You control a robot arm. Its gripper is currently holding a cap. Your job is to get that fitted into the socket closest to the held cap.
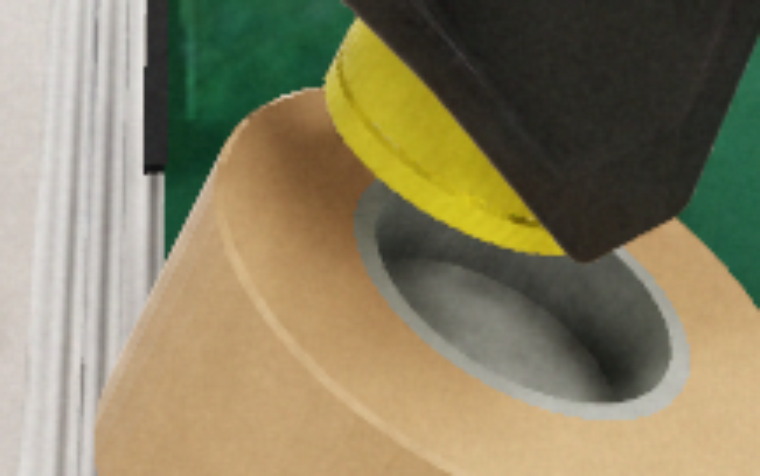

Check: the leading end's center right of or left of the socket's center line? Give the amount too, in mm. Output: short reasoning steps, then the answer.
Leading end at [473, 149], socket at [528, 286]
Gap along the axis ≈ 11.1 mm
Pushed straight in, it lands at [425, 232]
Its miss has a component of 116.0 px left
Scale that way ≈ 9.83 px/mm
Offset = 116.0 / 9.83 = 11.8 mm
Answer: 11.8 mm left
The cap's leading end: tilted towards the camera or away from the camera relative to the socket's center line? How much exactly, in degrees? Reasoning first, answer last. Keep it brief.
If it were straight, the cap would be seen about 61° from end-on
It's seen about 62° from end-on
Its rear end leans 62 - 61 = 1° away from the camera, so its leading end points towards the camera
Answer: 1 deg towards
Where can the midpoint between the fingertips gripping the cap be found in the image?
[600, 126]
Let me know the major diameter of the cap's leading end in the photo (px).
325
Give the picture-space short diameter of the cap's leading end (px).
148
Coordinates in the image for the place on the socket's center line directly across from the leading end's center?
[578, 206]
